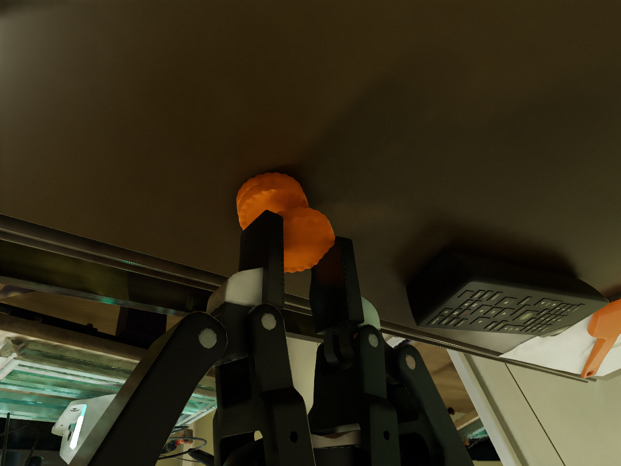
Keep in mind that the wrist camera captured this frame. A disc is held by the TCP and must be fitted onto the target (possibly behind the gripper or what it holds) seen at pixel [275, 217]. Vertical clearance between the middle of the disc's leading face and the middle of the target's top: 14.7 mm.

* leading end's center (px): [294, 236]
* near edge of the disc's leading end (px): [288, 207]
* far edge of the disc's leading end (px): [298, 260]
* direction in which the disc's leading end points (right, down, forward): [-0.22, -0.68, 0.70]
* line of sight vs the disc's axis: 46°
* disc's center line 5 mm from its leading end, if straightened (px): [296, 244]
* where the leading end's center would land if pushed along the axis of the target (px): [288, 212]
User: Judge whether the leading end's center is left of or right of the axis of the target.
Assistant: right
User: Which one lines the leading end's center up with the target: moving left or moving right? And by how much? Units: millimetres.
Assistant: left, 6.5 mm
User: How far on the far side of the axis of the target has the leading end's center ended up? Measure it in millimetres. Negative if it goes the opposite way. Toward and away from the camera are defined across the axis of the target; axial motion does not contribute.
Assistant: -1.4
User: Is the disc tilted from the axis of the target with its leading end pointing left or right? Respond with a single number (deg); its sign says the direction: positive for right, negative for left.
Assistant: -2
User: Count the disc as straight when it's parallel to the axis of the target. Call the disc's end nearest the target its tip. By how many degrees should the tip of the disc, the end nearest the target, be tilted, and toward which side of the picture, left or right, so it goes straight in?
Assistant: 2° to the right
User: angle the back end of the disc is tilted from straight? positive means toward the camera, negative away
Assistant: +2°
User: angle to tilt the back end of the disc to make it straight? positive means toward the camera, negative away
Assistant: -2°
